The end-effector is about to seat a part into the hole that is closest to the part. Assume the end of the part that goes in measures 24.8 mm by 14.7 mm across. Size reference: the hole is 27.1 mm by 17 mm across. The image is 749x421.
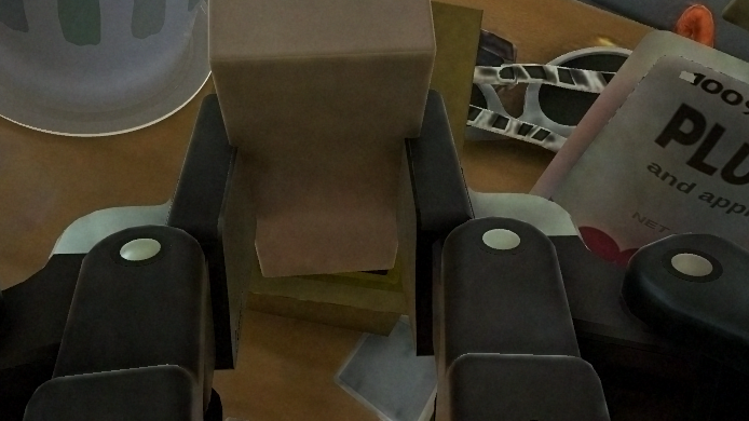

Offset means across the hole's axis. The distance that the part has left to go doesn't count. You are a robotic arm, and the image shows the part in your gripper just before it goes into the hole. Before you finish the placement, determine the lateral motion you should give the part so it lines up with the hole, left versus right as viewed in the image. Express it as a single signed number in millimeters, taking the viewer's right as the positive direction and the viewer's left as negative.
+3.0 mm

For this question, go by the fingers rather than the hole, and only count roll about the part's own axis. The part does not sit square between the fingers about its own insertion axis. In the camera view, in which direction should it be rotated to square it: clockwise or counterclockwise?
Clockwise

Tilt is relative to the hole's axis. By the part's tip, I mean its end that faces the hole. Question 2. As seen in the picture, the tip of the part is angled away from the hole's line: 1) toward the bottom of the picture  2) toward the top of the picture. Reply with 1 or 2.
1

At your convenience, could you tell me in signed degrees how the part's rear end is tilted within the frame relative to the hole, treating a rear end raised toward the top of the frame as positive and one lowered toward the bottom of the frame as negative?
+21°

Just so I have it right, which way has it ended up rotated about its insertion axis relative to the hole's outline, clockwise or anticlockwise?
Anticlockwise

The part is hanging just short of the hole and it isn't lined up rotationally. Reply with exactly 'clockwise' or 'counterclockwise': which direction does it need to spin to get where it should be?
clockwise

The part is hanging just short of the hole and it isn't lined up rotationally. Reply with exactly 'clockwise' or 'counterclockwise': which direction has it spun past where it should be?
counterclockwise
